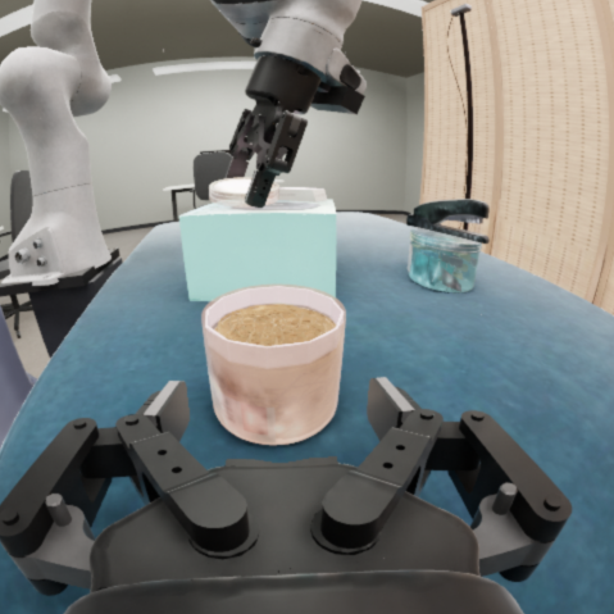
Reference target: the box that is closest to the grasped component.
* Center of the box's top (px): (267, 203)
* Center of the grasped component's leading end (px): (244, 196)
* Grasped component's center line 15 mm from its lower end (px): (244, 184)
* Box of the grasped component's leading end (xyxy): [209, 188, 279, 207]
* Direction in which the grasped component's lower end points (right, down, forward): [-0.06, 0.80, 0.59]
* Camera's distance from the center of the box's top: 39.6 cm
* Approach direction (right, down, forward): [0.01, 0.90, 0.43]
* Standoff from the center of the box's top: 10.3 mm
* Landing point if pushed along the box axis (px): (244, 205)
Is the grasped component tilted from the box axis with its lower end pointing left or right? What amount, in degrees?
Left, 3 deg
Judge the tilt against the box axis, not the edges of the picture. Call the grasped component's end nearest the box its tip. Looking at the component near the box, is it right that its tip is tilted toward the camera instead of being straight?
No
